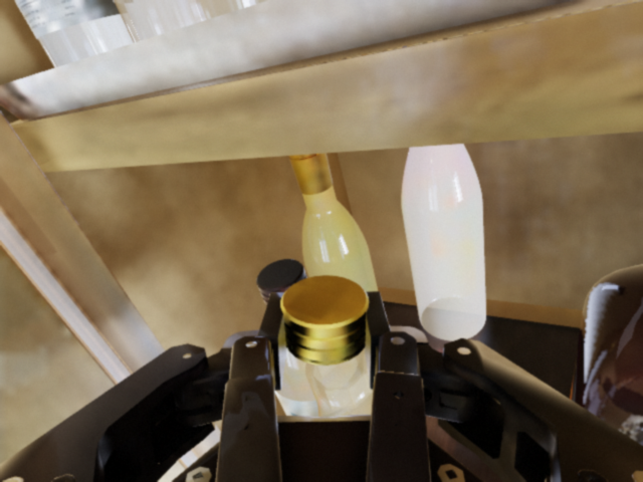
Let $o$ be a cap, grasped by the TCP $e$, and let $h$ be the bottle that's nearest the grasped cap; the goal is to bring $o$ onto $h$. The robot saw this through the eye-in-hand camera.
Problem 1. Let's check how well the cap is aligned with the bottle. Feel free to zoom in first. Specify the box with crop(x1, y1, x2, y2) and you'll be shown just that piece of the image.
crop(230, 242, 470, 482)
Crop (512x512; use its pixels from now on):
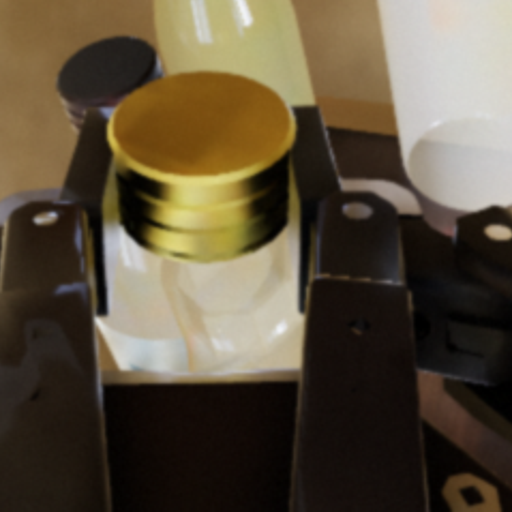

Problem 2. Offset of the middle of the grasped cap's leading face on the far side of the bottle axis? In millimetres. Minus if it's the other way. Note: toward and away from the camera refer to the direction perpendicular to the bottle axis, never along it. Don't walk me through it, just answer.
-10

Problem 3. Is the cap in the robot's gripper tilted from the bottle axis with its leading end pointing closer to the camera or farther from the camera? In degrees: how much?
2° closer

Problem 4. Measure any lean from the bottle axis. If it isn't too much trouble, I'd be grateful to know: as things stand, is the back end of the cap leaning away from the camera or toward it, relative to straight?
Away

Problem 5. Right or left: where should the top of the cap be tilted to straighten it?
left

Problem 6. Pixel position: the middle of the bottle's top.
[230, 259]

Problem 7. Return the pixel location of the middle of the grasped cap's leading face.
[204, 197]

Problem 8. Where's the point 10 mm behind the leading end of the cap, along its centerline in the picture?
[202, 156]

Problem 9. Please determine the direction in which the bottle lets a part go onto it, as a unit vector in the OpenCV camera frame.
[0.25, 0.82, 0.52]

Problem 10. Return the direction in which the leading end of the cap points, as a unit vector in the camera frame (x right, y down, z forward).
[0.04, 0.89, 0.46]

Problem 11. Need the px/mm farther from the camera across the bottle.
3.6

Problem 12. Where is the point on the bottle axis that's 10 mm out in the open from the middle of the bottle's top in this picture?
[219, 228]

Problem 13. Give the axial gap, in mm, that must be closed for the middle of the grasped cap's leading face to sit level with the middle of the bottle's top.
30 mm

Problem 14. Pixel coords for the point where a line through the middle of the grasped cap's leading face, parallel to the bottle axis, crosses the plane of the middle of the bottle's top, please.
[238, 294]
